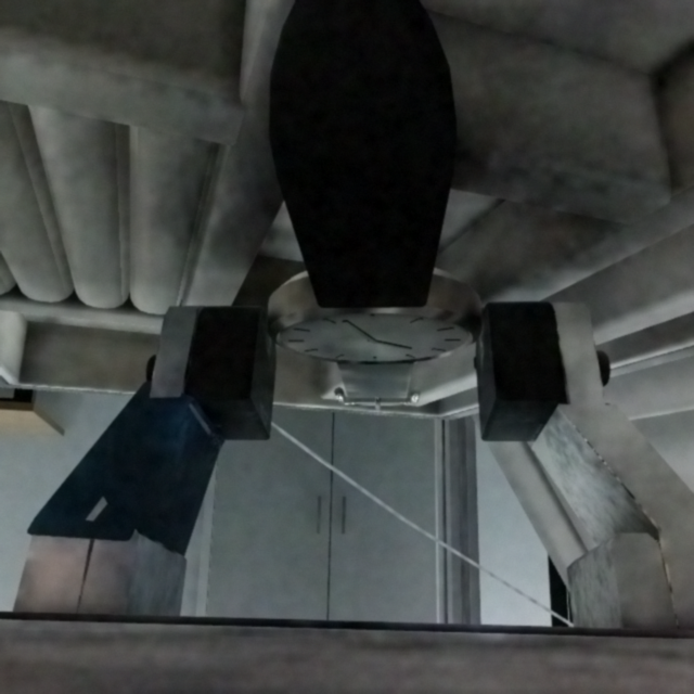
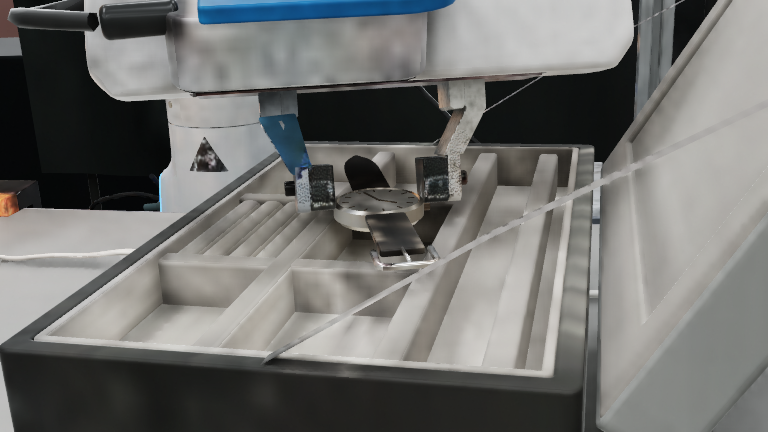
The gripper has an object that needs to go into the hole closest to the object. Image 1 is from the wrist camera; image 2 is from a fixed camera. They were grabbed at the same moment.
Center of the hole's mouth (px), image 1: [376, 287]
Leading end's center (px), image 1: [373, 296]
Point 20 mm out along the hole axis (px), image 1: [375, 401]
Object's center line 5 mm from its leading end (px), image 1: [373, 324]
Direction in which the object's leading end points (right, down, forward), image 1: [0.01, -0.97, 0.25]
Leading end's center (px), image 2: [379, 219]
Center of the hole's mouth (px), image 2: [381, 229]
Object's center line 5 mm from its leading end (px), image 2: [378, 206]
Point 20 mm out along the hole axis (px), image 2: [379, 178]
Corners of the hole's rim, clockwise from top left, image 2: [349, 201], [453, 204], [421, 263], [298, 258]
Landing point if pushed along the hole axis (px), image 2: [379, 226]
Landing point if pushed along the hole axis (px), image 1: [374, 279]

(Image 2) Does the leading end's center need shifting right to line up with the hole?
Yes

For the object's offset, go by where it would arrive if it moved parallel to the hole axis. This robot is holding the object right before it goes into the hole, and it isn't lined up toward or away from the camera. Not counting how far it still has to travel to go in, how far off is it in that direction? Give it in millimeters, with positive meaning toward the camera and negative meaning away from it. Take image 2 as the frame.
-3.5 mm

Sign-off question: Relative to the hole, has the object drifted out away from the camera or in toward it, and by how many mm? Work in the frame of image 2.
Out away from the camera, 3.5 mm

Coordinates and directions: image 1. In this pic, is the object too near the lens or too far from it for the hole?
Too near

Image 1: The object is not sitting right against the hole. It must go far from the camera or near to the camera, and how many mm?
Far from the camera, by 3.6 mm.
